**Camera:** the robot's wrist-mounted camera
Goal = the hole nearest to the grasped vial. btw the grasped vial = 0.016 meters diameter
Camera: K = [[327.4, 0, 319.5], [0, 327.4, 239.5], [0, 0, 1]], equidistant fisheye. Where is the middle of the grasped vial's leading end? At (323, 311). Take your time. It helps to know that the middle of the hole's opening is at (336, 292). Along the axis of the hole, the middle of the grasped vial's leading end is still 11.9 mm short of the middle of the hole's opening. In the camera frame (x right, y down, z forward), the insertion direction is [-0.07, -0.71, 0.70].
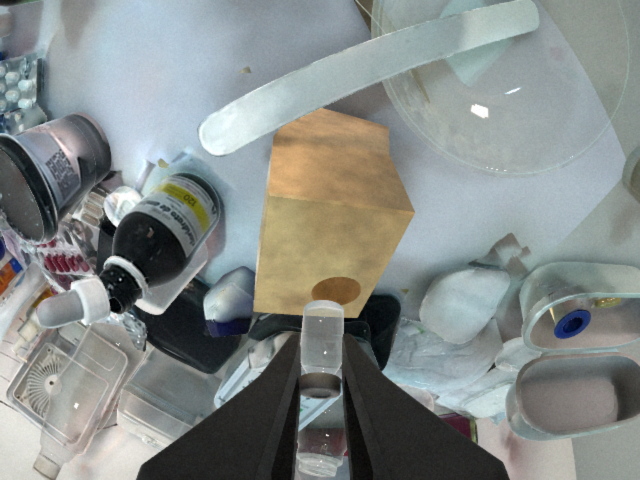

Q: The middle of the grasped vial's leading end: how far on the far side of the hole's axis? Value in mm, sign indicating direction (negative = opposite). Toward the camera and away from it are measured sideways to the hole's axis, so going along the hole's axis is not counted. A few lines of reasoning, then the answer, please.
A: Leading end at (323, 311), hole at (336, 292)
Gap along the axis ≈ 11.9 mm
Pushed straight in, it lands at (321, 287)
Its miss has a component of 6.5 px to the near side
Scale that way ≈ 1.38 px/mm
Offset = 6.5 / 1.38 = 4.7 mm
Final answer: -4.7

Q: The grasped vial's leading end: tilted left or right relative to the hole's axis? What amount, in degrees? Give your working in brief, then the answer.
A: Leading end at (323, 311)
30 mm back along its center line: (320, 382)
If it were straight, that would be at (330, 382)
The difference has a component of 10.2 px left
At about 2.88 px/mm, that's 10.2 / 2.88 = 3.5 mm
Its back end leans asin(3.5 / 30) = 7° that way, so its leading end points right
Final answer: Right, 7 degrees

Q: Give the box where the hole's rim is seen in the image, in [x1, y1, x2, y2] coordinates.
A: [311, 276, 361, 306]

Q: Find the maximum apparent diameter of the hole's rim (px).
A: 50 px

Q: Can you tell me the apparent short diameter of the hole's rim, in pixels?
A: 29 px

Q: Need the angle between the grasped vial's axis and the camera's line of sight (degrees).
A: 57 degrees

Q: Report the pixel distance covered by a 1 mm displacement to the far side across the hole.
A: 1.3

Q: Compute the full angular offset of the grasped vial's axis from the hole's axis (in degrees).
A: 7 degrees
